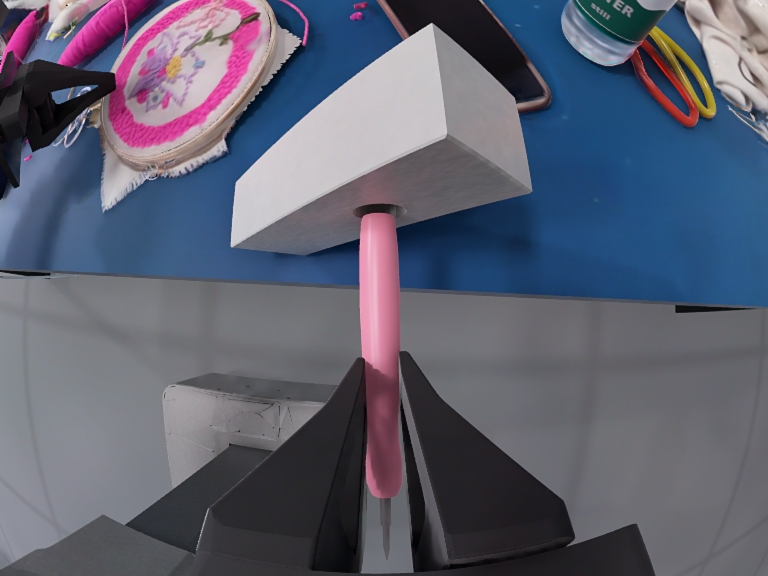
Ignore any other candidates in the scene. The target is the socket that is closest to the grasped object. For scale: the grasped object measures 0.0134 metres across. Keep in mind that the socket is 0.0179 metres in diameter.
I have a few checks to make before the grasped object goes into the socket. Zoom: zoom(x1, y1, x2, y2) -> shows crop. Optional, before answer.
zoom(280, 180, 470, 370)
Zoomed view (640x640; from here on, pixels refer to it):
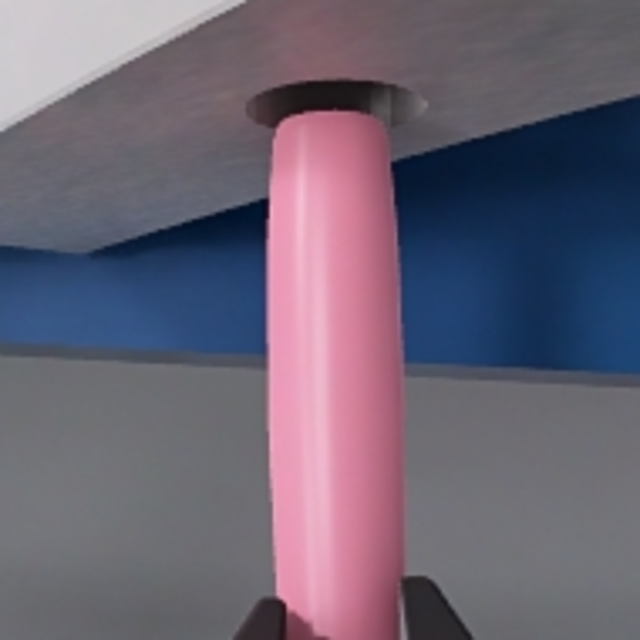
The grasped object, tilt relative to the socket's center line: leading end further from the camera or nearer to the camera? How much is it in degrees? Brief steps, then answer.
If it were straight, the grasped object would be seen about 73° from end-on
It's seen about 74° from end-on
Its tail end leans 74 - 73 = 1° further from the camera, so its leading end points nearer to the camera
=> nearer, 1°
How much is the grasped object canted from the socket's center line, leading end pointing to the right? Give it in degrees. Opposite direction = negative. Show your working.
Leading end at [330, 125]
50 mm back along its center line: [341, 618]
If it were straight, that would be at [341, 619]
The difference has a component of 0.9 px to the right
At about 10.07 px/mm, that's 0.9 / 10.07 = 0.1 mm
Its tail end leans asin(0.1 / 50) = 0° that way
=> 0
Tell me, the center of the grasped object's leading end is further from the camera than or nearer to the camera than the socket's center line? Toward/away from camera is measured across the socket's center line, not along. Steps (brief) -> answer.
Leading end at [330, 125], socket at [335, 108]
Gap along the axis ≈ 0.4 mm
Pushed straight in, it lands at [330, 122]
Its miss has a component of 13.0 px further from the camera
Scale that way ≈ 2.95 px/mm
Offset = 13.0 / 2.95 = 4.4 mm
=> further
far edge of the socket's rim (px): [335, 134]
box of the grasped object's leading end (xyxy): [273, 108, 387, 140]
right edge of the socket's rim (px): [426, 107]
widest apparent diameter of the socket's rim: 183 px
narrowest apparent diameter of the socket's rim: 55 px
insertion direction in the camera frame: [-0.02, -1.00, 0.09]
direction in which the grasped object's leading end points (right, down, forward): [-0.02, -1.00, 0.07]
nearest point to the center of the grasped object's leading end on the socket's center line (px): [335, 112]
